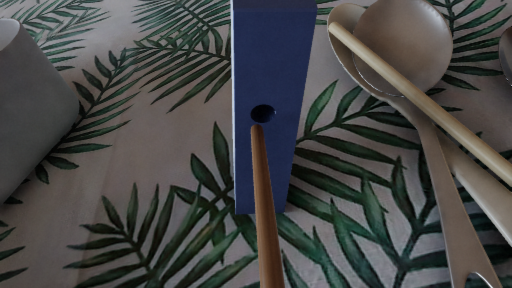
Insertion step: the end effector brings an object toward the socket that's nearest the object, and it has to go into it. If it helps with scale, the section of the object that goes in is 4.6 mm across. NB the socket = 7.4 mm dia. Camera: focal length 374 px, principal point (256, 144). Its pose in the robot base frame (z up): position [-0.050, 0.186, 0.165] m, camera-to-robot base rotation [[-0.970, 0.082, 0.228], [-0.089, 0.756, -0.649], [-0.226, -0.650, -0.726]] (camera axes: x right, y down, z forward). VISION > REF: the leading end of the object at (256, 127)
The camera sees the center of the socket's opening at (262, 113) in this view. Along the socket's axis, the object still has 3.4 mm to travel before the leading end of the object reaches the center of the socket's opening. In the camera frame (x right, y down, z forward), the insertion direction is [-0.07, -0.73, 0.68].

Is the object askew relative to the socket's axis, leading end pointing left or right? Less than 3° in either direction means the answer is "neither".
neither

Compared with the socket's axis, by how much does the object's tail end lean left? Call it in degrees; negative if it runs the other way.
0

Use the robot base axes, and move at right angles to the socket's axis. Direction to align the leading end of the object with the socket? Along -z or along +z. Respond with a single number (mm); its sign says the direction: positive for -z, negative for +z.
-1.4

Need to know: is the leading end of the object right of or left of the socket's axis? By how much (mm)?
Left, 2.3 mm

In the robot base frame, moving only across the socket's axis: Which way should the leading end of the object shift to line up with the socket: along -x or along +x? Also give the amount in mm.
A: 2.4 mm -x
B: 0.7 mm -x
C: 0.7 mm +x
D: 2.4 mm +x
A

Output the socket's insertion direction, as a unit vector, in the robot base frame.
[0.16, -0.99, 0.00]

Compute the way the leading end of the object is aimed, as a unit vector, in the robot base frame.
[0.16, -0.99, 0.01]

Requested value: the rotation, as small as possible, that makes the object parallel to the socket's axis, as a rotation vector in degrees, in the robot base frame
[0, 0, 0]

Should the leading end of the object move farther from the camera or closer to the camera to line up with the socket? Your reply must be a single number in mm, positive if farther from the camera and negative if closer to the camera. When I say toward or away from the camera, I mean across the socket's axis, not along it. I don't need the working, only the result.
-1.7

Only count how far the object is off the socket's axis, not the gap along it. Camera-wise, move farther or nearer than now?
Nearer
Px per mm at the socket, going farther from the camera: 2.5
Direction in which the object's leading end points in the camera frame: [-0.07, -0.74, 0.67]
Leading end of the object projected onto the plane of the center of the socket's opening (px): (255, 119)
